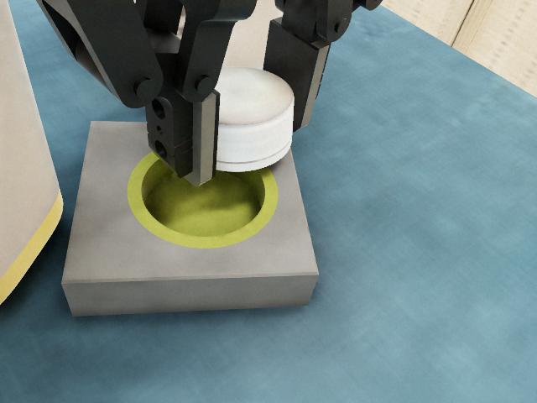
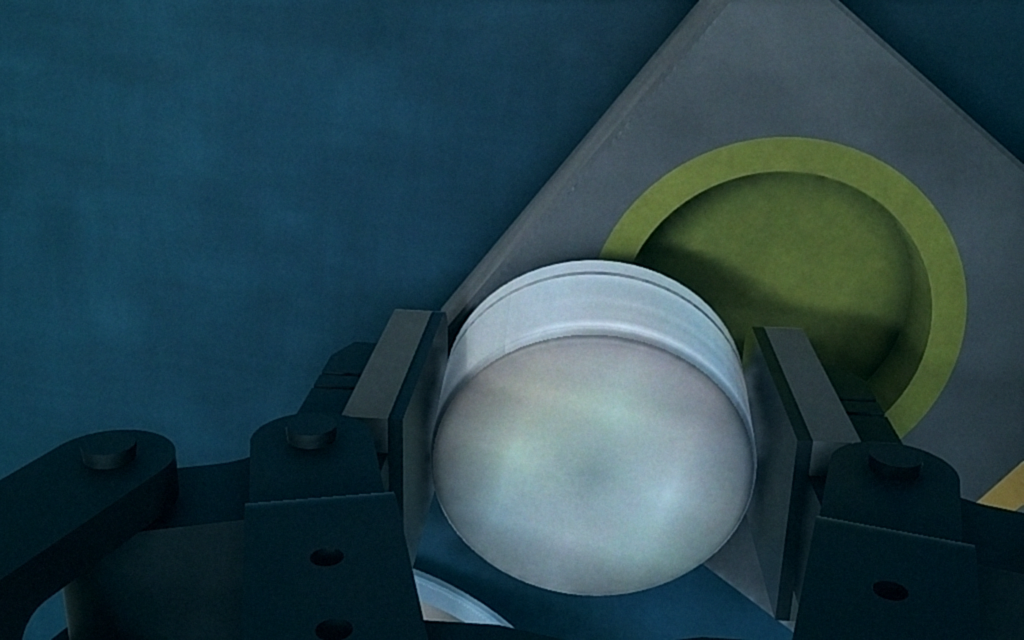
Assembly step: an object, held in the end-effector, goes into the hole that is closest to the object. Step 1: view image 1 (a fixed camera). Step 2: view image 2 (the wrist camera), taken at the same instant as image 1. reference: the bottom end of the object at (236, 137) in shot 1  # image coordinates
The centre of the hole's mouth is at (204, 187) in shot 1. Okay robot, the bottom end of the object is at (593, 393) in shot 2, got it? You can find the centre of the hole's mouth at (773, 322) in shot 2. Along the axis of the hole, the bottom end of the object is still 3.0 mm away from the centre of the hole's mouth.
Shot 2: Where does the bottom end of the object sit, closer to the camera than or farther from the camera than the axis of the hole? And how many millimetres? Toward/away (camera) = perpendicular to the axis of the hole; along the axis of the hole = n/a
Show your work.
Shot 2: leading end at (593, 393), hole at (773, 322)
Shot 1: leading end at (236, 137), hole at (204, 187)
Let g be the gap along the axis, d the offset away from shot 2's camera, and s the offset to the right in shot 2
s ≈ -25.5 mm
In shot 2 it looks 0.5 mm out along the axis: 0.38 g + 0.9 d + 0.19 s = 0.5
In shot 1 it looks 19.2 mm out along the axis: 0.68 g + 0.43 d - 0.59 s = 19.2
Solving: g = 3.2 mm, d = 4.6 mm
Answer: farther, 4.6 mm
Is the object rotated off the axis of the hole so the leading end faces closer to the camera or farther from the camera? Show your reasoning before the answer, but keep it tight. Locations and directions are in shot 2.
Leading end at (593, 393)
10 mm back along its center line: (592, 435)
If it were straight, that would be at (592, 426)
The difference has a component of 9.3 px farther from the camera
At about 7.02 px/mm, that's 9.3 / 7.02 = 1.3 mm
Its tail end leans asin(1.3 / 10) = 7° that way, so its leading end points closer to the camera
Answer: closer
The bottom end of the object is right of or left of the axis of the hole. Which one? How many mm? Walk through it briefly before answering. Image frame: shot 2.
Leading end at (593, 393), hole at (773, 322)
Gap along the axis ≈ 3.0 mm
Pushed straight in, it lands at (593, 384)
Its miss has a component of 187.7 px left
Scale that way ≈ 7.36 px/mm
Offset = 187.7 / 7.36 = 25.5 mm
Answer: left, 25.5 mm
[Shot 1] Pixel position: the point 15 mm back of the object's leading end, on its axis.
(236, 101)
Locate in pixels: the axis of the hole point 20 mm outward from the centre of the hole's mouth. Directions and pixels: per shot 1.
(206, 143)
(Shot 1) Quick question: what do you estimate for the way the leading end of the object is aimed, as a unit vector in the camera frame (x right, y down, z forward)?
[-0.03, 0.74, 0.68]
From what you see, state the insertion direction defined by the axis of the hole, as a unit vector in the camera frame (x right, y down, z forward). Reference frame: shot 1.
[-0.13, 0.66, 0.74]
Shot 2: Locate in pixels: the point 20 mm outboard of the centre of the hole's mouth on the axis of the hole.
(796, 382)
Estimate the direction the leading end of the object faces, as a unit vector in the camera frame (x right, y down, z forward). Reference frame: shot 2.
[0.07, -0.48, 0.87]
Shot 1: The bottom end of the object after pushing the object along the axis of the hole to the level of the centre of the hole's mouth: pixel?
(236, 143)
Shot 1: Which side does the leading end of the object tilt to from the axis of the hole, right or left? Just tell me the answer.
right
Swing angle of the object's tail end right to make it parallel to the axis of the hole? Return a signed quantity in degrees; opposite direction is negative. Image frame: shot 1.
5
